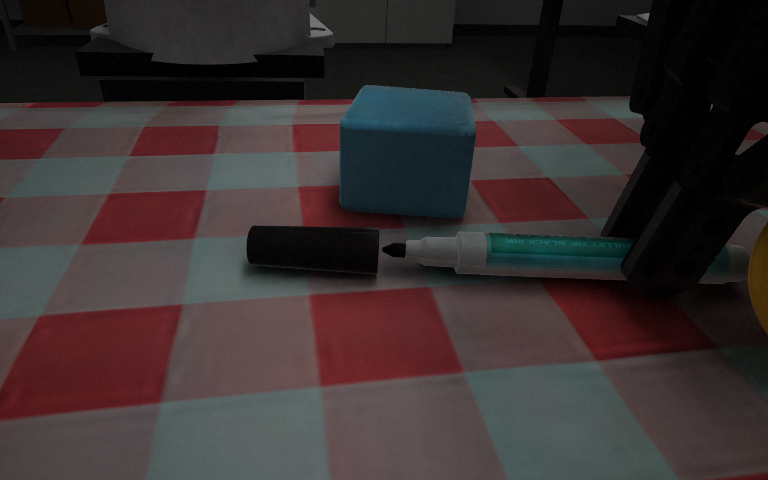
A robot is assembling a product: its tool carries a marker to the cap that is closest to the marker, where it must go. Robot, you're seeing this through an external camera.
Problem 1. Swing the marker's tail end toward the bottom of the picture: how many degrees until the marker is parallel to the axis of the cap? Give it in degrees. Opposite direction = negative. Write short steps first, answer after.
Leading end at (382,249)
50 mm back along its center line: (523,255)
If it were straight, that would be at (523,256)
The difference has a component of 1.5 px toward the top of the picture
At about 2.83 px/mm, that's 1.5 / 2.83 = 0.5 mm
Its tail end leans asin(0.5 / 50) = 1° that way, so its leading end points toward the bottom of the picture
Answer: +1
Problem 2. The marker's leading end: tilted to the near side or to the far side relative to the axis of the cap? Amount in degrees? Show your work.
Leading end at (382,249)
50 mm back along its center line: (523,255)
If it were straight, that would be at (523,256)
The difference has a component of 0.4 px to the far side
At about 0.73 px/mm, that's 0.4 / 0.73 = 0.5 mm
Its tail end leans asin(0.5 / 50) = 1° that way, so its leading end points to the near side
Answer: 1 degree to the near side
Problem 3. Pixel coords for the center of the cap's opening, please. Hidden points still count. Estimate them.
(378,251)
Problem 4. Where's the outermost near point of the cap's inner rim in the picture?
(378,251)
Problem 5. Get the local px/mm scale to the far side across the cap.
0.0
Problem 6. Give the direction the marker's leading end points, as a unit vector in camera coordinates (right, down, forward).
[-1.00, -0.04, -0.01]
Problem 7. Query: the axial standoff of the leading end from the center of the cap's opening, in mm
1.3
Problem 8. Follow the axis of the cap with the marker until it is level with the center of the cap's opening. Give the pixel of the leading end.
(378,249)
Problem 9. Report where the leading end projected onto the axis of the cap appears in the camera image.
(382,251)
